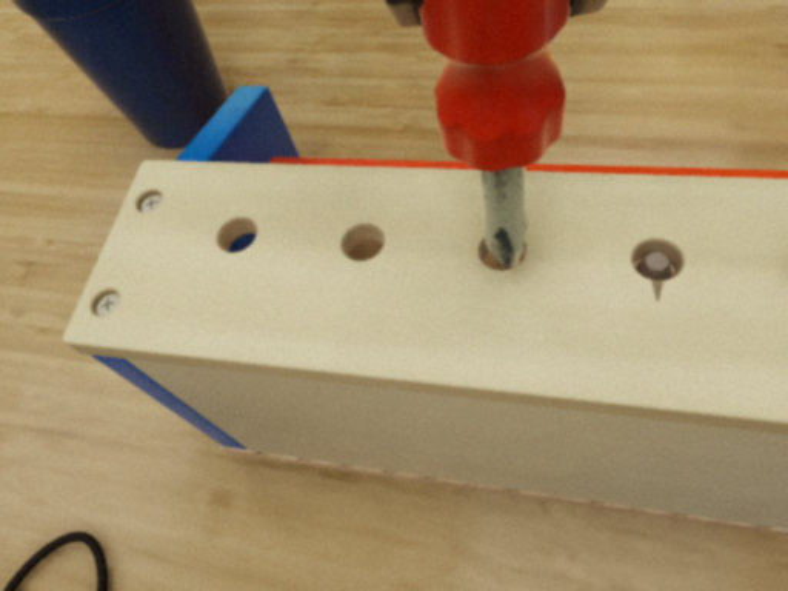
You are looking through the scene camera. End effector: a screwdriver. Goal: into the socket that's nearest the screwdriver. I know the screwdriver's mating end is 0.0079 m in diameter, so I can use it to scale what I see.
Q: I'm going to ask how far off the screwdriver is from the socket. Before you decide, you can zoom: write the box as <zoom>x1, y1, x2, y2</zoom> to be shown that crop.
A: <zoom>440, 200, 600, 360</zoom>
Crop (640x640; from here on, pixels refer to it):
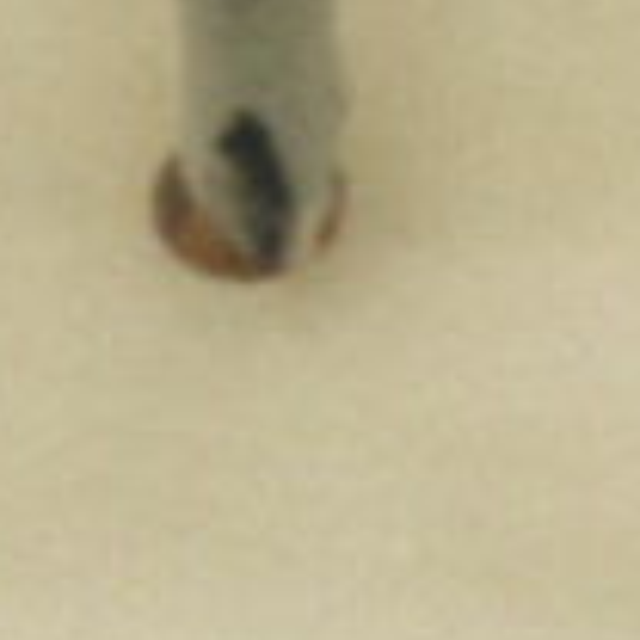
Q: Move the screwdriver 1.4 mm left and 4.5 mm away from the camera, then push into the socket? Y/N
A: Yes. It's already straight, so go ahead.
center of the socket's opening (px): (247, 200)
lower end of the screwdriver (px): (270, 246)
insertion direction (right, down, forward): [0.18, 0.48, 0.86]
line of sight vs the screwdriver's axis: 32°
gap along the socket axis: 1.1 mm
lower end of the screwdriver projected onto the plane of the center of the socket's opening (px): (271, 254)
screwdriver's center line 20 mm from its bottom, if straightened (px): (262, 75)
